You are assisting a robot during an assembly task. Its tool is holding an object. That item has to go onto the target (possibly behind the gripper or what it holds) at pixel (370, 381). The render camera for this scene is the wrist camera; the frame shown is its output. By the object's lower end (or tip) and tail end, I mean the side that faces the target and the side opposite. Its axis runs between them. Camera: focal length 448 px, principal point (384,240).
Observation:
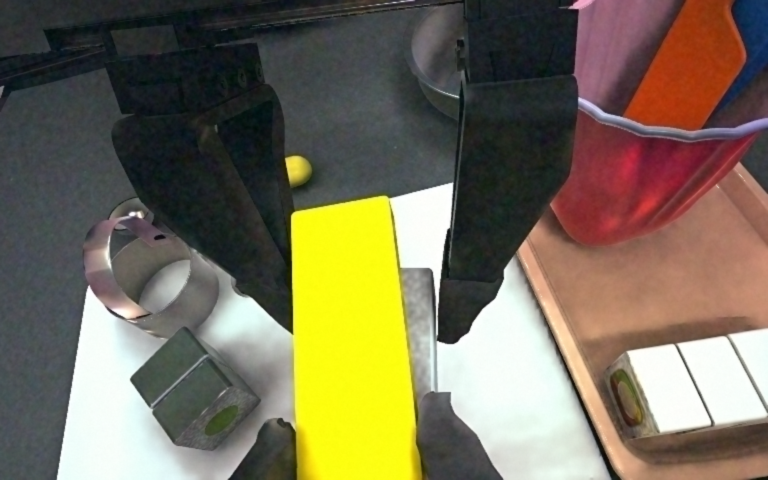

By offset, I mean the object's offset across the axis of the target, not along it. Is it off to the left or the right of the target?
right
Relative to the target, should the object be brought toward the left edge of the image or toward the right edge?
It should be brought toward the left edge.
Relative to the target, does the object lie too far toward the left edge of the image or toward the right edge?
It lies too far toward the right edge.
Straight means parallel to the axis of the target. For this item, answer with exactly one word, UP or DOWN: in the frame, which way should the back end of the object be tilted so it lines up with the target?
UP
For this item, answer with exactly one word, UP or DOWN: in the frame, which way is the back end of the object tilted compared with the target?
DOWN
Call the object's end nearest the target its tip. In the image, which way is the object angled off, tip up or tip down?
Tip up
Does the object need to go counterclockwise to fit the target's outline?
No
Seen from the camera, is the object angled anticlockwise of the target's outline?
Yes
